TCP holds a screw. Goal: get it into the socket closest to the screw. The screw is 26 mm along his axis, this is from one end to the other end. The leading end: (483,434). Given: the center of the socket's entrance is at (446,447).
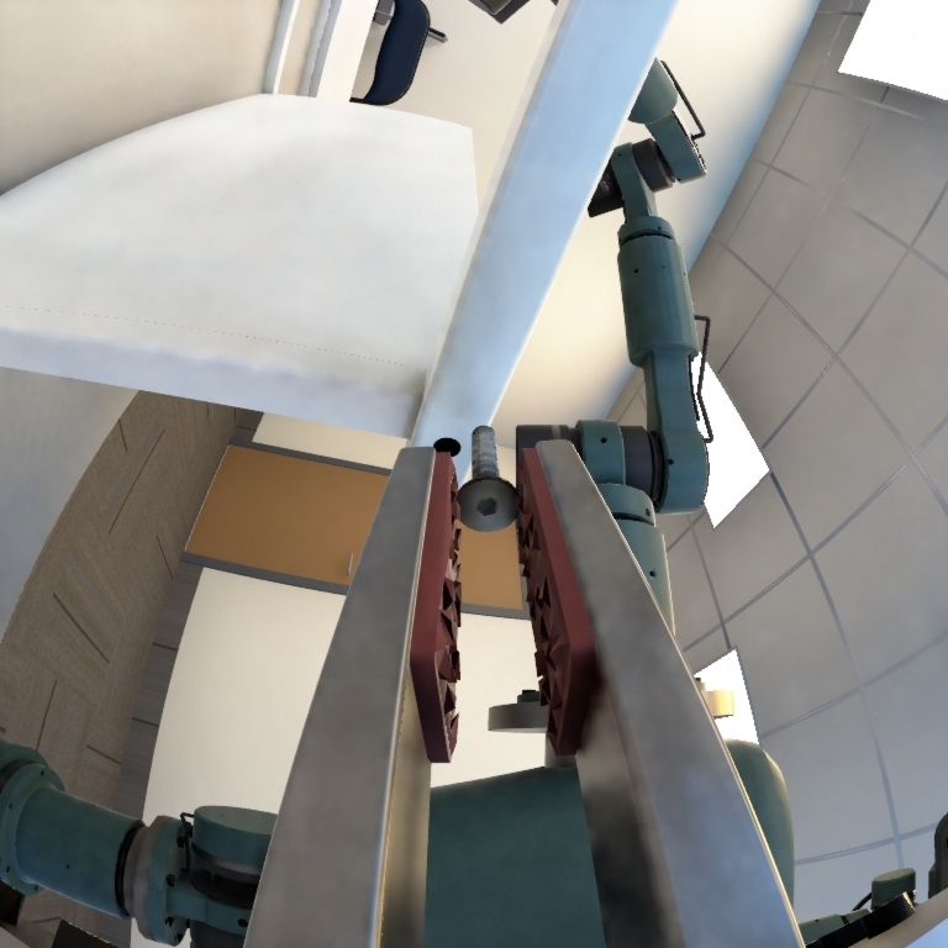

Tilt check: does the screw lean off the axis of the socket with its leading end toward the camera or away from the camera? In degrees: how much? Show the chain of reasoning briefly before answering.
If it were straight, the screw would be seen about 43° from end-on
It's seen about 25° from end-on
Its tail end leans 43 - 25 = 18° toward the camera, so its leading end points away from the camera
So: 18° away
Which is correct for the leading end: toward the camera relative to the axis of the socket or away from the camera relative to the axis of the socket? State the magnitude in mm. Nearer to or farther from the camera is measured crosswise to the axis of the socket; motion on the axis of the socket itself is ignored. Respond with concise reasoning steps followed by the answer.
Leading end at (483,434), socket at (446,447)
Gap along the axis ≈ 7.4 mm
Pushed straight in, it lands at (482,411)
Its miss has a component of 36.8 px toward the camera
Scale that way ≈ 3.37 px/mm
Offset = 36.8 / 3.37 = 10.9 mm
So: 10.9 mm toward
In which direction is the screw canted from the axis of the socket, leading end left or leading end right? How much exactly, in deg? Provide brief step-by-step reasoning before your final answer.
Leading end at (483,434)
20 mm back along its center line: (486,487)
If it were straight, that would be at (486,514)
The difference has a component of 1.3 px left
At about 5.95 px/mm, that's 1.3 / 5.95 = 0.2 mm
Its tail end leans asin(0.2 / 20) = 1° that way, so its leading end points right
So: 1° right
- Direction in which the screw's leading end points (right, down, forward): [-0.01, -0.50, 0.87]
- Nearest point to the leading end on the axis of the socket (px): (446,471)
